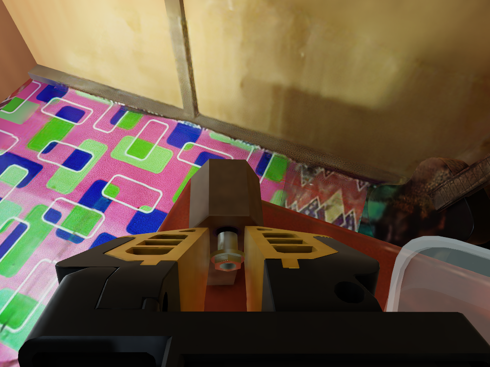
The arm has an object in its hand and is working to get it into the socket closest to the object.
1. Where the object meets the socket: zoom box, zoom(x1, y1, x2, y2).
zoom(180, 180, 280, 280)
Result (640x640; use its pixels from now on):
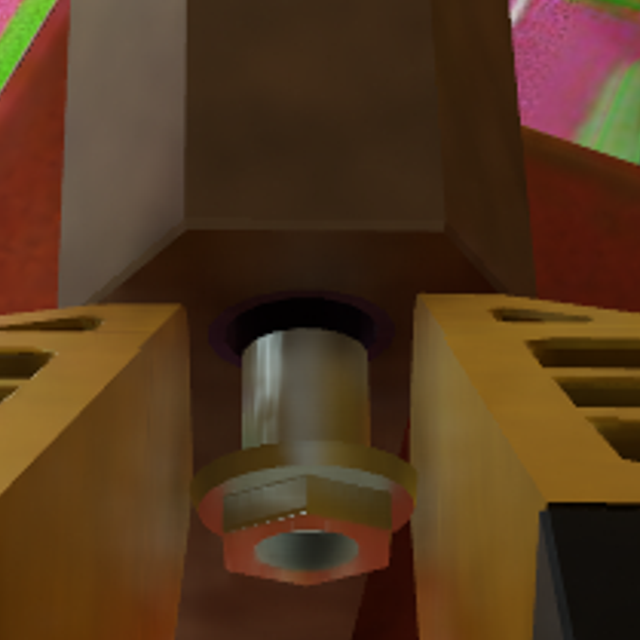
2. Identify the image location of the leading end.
(305, 357)
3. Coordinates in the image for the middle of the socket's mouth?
(301, 334)
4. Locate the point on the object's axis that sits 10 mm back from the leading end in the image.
(306, 505)
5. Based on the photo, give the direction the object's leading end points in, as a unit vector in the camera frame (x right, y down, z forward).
[-0.04, -0.82, 0.57]
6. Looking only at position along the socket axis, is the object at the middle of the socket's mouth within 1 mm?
No
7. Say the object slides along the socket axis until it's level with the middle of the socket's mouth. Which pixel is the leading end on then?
(303, 315)
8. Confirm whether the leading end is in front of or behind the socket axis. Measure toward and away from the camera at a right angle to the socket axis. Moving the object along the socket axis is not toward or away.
In front
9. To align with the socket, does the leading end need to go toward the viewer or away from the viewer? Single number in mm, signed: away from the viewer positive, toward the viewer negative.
2.7
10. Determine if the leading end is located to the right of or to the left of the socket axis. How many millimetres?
Right, 0.2 mm
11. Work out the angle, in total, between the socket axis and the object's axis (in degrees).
1 degree
